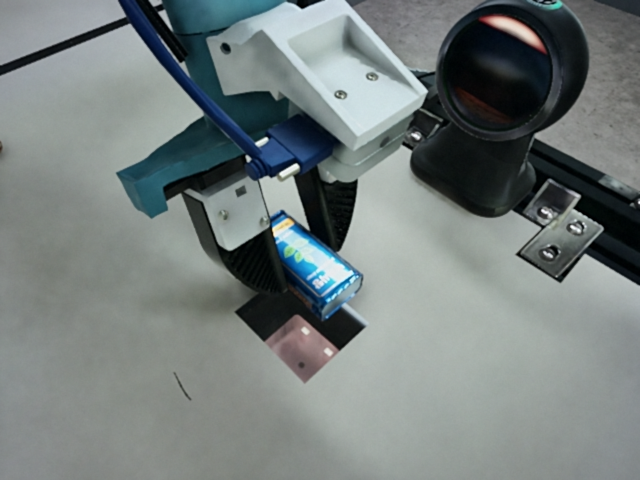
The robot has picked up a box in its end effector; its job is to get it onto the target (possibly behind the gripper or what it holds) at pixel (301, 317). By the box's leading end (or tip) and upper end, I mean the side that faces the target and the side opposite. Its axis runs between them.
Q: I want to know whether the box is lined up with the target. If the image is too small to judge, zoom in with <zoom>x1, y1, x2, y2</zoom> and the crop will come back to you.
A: <zoom>150, 190, 420, 460</zoom>
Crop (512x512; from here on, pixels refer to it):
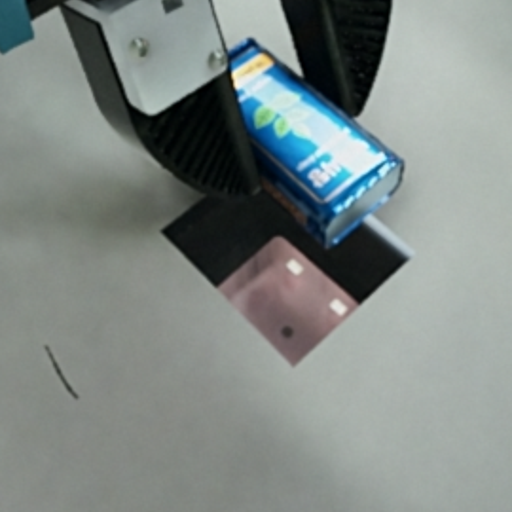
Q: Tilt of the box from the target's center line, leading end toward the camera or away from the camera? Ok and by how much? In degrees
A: 0°
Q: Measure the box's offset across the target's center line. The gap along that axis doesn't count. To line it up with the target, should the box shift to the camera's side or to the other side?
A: the camera's side
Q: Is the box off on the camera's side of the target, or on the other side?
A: the other side
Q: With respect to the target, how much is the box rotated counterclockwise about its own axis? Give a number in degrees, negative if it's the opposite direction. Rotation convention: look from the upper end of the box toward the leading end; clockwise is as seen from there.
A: 0
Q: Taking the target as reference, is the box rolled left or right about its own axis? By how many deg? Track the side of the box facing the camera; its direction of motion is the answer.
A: 0°
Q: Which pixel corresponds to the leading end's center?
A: (287, 152)
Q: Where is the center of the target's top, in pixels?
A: (287, 242)
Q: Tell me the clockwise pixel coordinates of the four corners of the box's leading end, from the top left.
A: (182, 117), (252, 68), (397, 190), (327, 251)
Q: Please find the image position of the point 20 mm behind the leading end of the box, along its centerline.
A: (287, 120)
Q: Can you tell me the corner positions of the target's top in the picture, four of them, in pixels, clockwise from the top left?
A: (157, 231), (281, 136), (417, 253), (293, 369)
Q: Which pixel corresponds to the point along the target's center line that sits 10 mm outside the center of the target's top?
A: (287, 228)
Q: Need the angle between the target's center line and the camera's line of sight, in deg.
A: 29°
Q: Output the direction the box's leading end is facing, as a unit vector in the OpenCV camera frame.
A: [-0.03, 0.62, 0.78]
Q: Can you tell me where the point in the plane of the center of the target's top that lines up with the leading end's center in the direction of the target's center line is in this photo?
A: (287, 172)
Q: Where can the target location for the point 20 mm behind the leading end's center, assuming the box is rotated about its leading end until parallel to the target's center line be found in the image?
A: (287, 120)
